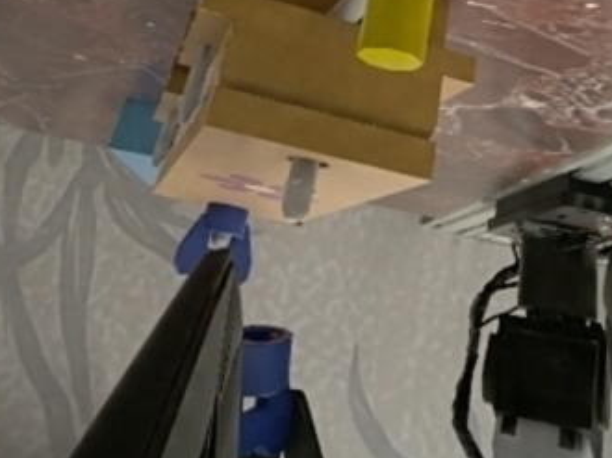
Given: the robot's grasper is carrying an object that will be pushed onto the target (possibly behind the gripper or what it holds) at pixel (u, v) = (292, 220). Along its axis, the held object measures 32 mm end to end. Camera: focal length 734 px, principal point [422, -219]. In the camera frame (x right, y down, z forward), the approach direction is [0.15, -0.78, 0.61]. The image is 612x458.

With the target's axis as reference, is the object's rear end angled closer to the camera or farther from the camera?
farther

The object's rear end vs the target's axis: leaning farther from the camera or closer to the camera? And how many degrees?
12.9 degrees farther
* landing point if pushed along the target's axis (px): [283, 219]

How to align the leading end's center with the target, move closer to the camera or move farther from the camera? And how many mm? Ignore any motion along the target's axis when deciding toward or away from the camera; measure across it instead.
Can't tell exactly from this view: probably between 19 mm closer and 2 mm farther. A closer look or another angle would help.
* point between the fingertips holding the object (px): [237, 411]
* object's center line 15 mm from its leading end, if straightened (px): [241, 398]
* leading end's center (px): [257, 333]
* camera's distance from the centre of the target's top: 27.8 cm
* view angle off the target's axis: 84.2 degrees
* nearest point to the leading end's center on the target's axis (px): [266, 335]

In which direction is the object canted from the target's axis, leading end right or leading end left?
left

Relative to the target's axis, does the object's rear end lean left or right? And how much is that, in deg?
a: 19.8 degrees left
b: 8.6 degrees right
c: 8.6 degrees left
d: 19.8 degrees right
b
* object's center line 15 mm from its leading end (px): [250, 396]
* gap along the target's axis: 30 mm
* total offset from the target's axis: 4 mm
